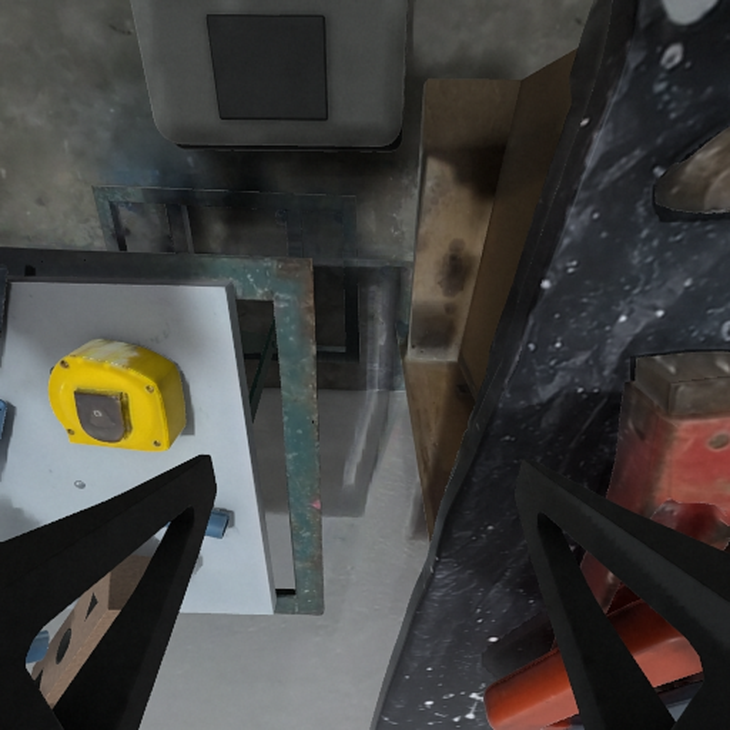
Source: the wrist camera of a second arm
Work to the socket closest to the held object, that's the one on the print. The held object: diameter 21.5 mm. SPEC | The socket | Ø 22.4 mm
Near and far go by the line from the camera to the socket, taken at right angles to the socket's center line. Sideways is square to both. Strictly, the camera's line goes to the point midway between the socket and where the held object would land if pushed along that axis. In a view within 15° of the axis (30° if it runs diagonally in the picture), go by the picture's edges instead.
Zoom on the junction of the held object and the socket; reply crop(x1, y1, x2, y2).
crop(0, 580, 150, 730)
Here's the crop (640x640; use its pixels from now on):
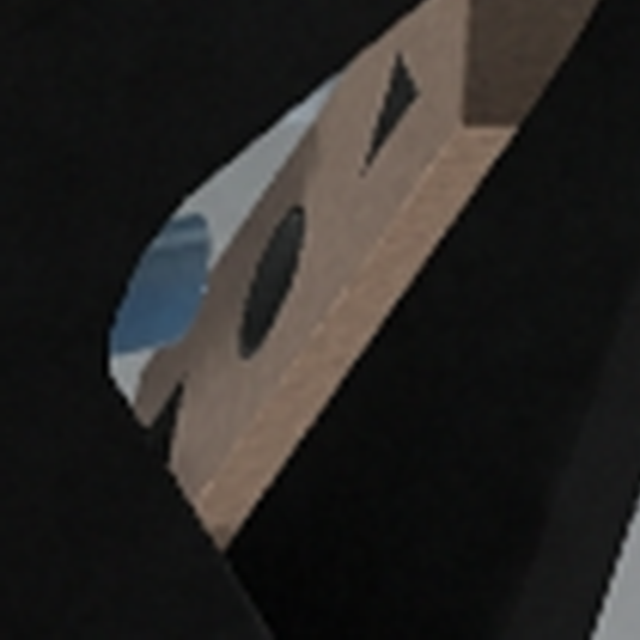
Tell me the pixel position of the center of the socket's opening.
(272, 280)
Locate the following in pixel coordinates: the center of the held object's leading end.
(186, 276)
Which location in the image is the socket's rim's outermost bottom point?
(248, 350)
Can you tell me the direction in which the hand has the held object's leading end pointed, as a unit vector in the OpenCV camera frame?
[0.59, 0.29, 0.75]
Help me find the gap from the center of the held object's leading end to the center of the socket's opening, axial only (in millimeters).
14
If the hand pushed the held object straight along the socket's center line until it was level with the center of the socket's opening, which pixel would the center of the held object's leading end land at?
(269, 275)
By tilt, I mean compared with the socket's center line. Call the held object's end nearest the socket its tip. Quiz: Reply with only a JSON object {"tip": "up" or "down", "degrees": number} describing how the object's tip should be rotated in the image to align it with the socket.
{"tip": "down", "degrees": 11}
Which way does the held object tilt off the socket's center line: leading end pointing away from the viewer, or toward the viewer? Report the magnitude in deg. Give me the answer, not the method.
5° away
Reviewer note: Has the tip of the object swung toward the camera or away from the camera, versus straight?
The tip has swung 5° away from the camera.
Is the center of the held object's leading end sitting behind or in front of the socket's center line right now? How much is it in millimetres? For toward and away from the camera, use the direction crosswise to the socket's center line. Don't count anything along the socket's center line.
Can't tell exactly from this view: probably between 5 mm in front and 11 mm behind. A closer look or another angle would help.
